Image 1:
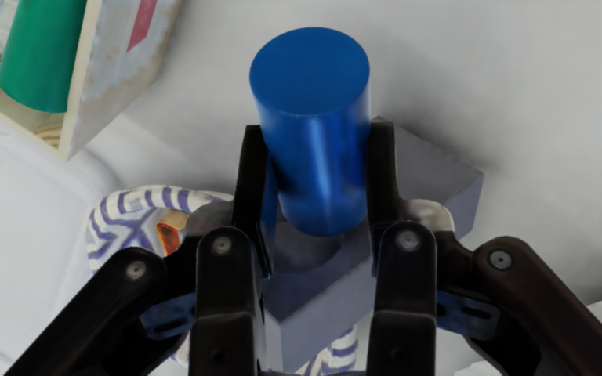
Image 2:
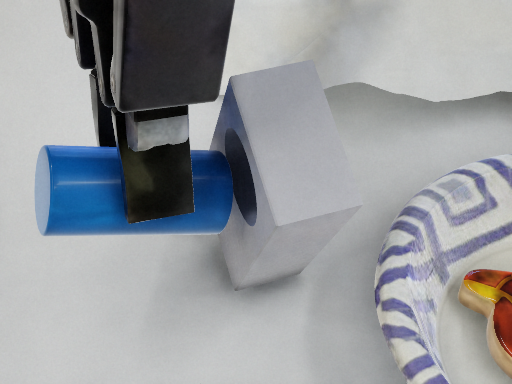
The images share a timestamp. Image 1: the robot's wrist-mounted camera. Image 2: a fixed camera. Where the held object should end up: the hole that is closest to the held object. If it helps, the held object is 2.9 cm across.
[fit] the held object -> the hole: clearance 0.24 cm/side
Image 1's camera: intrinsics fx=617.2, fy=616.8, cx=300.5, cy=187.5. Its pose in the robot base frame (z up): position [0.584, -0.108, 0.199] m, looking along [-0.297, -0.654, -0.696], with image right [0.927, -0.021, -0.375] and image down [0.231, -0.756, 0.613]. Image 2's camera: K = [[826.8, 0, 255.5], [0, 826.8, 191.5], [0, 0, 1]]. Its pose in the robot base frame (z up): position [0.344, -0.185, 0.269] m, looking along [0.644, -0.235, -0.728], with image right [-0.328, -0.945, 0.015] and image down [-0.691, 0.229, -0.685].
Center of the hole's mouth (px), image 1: (290, 231)
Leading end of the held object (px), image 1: (325, 198)
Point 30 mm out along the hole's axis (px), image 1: (287, 157)
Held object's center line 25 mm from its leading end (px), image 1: (319, 153)
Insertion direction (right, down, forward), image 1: [0.02, 0.76, 0.65]
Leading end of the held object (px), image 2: (217, 192)
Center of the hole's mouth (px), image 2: (240, 177)
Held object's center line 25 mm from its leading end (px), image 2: (148, 191)
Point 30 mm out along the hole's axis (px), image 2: (152, 197)
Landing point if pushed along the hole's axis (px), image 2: (233, 188)
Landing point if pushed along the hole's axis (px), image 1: (325, 211)

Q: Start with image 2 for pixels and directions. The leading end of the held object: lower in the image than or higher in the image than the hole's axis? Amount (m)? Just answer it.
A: Lower, 0.003 m

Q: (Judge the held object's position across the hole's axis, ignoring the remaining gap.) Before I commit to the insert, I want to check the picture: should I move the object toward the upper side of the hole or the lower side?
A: Move it toward the upper side in the picture.

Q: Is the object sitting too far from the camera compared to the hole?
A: Yes

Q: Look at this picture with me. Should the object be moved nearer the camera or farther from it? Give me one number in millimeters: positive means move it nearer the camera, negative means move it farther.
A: +14 mm

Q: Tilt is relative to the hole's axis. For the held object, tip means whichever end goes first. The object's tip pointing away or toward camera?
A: away

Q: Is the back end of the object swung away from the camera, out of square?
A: No
